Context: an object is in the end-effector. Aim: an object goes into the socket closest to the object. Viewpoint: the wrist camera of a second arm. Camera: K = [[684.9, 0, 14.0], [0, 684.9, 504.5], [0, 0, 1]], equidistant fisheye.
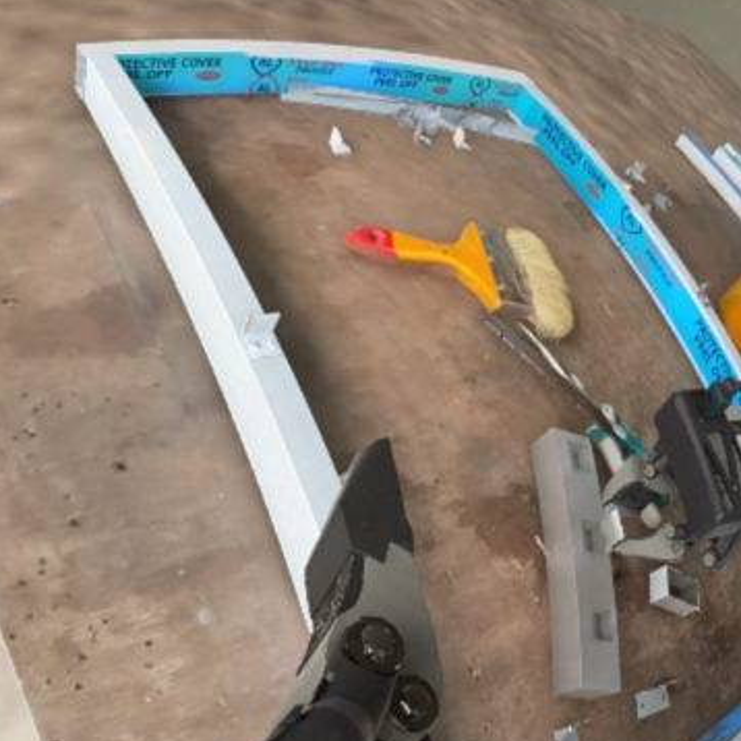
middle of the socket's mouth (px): x=592, y=536
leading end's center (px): x=611, y=535
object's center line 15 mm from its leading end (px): x=624, y=527
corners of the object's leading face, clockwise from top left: x=598, y=521, x=616, y=520, x=624, y=550, x=605, y=551
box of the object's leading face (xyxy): [598, 520, 624, 551]
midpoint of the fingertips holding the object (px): x=605, y=534
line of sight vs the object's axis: 48°
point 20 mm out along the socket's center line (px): x=610, y=525
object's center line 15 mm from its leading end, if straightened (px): x=625, y=527
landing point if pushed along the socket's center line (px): x=586, y=550
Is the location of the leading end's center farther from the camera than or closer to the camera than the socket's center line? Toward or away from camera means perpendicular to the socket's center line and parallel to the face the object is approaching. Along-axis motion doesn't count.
closer
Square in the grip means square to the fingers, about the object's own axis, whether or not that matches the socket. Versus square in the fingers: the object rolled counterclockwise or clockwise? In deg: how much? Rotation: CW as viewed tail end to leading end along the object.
Hard to tell from this view: probably between 21° clockwise and 7° counterclockwise. I'd look again from closer, or from another side.
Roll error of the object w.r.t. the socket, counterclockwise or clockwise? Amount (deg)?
Can't tell exactly from this view: probably between 1° counterclockwise and 29° counterclockwise. I'd look again from closer, or from another side.
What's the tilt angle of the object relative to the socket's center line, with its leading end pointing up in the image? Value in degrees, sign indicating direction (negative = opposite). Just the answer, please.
-1
